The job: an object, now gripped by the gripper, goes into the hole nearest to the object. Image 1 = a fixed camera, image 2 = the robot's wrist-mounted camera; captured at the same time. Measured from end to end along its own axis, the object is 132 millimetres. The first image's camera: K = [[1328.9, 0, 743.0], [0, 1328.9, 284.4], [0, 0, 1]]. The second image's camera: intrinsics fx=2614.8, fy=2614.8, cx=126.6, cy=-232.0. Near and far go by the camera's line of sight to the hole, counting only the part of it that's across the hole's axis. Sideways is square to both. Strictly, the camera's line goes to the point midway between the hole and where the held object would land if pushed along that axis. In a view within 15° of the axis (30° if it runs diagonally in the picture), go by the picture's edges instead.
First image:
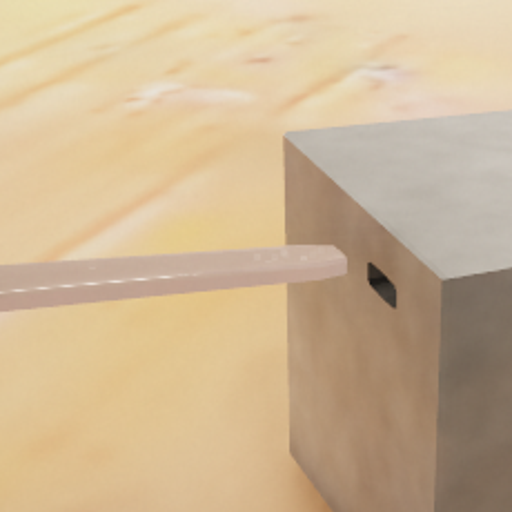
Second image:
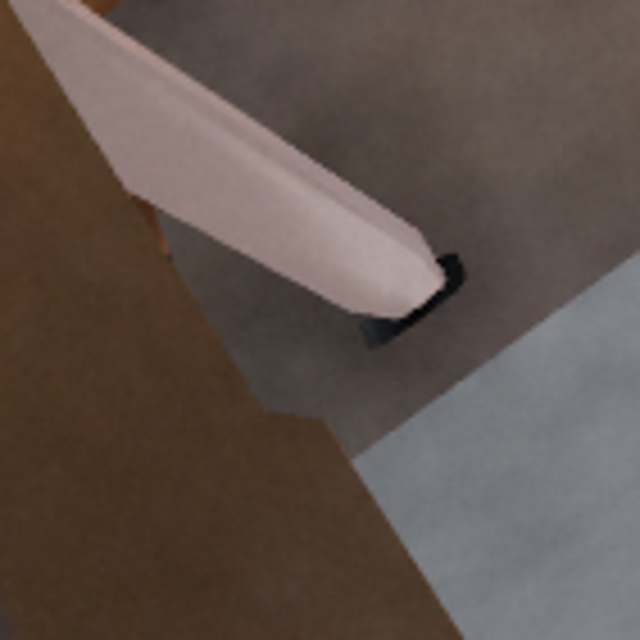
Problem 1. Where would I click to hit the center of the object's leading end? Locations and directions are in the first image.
[338, 259]
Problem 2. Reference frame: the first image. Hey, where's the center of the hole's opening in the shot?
[382, 285]
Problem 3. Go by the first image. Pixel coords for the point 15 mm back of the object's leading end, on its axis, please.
[176, 273]
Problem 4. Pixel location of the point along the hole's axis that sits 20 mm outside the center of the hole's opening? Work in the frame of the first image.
[165, 322]
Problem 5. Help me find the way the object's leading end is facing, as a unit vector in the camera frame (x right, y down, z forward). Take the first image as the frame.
[0.75, -0.09, 0.65]
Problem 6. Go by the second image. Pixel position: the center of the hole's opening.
[412, 300]
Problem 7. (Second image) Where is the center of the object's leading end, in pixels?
[414, 289]
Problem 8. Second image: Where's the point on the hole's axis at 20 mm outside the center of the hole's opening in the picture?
[194, 131]
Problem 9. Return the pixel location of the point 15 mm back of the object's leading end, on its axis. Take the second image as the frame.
[250, 189]
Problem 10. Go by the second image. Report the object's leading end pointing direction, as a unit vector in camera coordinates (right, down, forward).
[0.61, 0.46, 0.65]
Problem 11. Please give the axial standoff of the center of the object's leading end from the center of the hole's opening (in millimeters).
4
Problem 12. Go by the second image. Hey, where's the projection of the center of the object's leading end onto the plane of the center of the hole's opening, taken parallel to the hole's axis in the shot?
[452, 318]
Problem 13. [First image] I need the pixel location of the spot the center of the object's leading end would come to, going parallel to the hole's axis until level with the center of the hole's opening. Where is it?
[375, 254]
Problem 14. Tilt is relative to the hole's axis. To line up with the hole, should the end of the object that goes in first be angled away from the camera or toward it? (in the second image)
toward
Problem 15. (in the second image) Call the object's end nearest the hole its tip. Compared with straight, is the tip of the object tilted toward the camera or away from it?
The tip is tilted 4° away from the camera.
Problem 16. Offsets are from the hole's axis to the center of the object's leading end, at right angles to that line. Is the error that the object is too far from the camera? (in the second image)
No
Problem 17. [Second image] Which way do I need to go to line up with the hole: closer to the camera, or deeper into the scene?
Deeper into the scene.
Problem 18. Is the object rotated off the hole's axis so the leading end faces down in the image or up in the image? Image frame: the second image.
up
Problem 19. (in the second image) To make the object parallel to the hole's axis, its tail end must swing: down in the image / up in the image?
up
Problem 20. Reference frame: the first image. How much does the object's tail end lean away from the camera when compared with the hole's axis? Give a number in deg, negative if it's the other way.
-5
